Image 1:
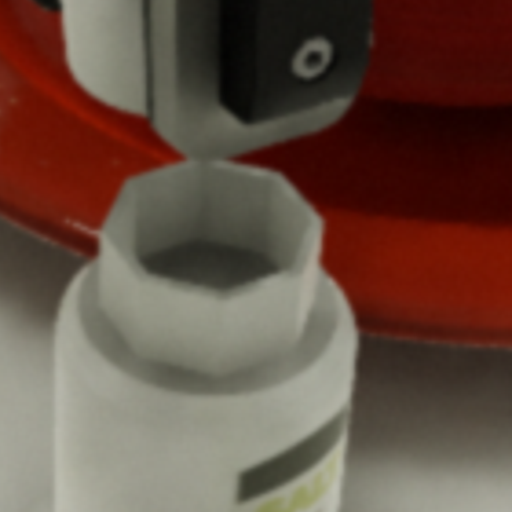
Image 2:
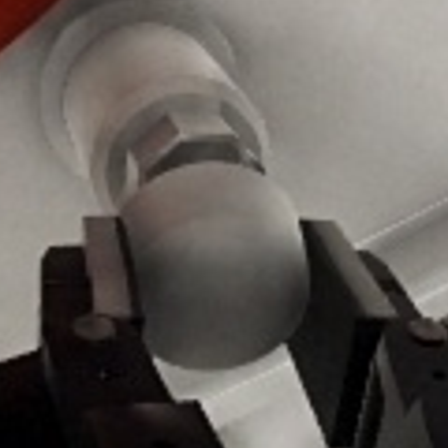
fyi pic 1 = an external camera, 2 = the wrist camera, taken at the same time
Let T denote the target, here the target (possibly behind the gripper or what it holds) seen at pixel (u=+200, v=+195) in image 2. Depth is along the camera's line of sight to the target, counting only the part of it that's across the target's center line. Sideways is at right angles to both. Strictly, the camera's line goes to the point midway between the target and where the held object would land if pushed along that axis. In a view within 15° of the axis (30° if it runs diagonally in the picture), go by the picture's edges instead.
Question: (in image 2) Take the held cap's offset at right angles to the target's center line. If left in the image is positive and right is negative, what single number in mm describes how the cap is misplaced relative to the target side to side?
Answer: +3.8 mm
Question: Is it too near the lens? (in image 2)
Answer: Yes
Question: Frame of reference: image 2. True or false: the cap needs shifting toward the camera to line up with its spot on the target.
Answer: False
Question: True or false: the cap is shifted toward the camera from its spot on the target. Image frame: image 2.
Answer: True
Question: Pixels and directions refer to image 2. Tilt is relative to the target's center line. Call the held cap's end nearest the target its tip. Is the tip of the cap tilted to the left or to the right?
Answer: The tip is tilted to the right.
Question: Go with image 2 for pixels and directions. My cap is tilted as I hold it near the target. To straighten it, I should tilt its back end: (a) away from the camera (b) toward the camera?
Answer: b
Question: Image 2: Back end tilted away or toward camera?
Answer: away
